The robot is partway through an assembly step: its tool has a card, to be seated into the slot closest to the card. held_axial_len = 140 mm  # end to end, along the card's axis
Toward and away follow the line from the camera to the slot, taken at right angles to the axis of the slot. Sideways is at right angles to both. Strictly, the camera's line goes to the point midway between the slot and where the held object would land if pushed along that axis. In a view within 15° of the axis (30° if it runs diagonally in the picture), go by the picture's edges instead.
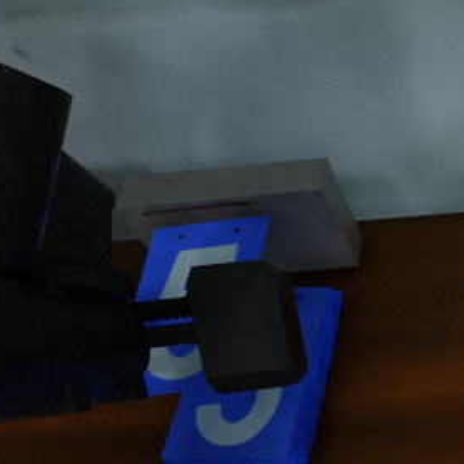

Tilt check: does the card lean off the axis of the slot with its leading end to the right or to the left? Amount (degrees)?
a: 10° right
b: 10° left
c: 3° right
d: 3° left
d

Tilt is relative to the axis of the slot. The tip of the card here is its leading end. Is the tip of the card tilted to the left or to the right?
The tip is tilted to the left.
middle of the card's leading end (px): (211, 221)
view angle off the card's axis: 46°
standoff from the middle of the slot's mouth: 11.7 mm
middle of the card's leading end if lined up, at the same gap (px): (196, 219)
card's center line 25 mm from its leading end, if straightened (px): (203, 247)
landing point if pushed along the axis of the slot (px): (215, 209)
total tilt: 3°
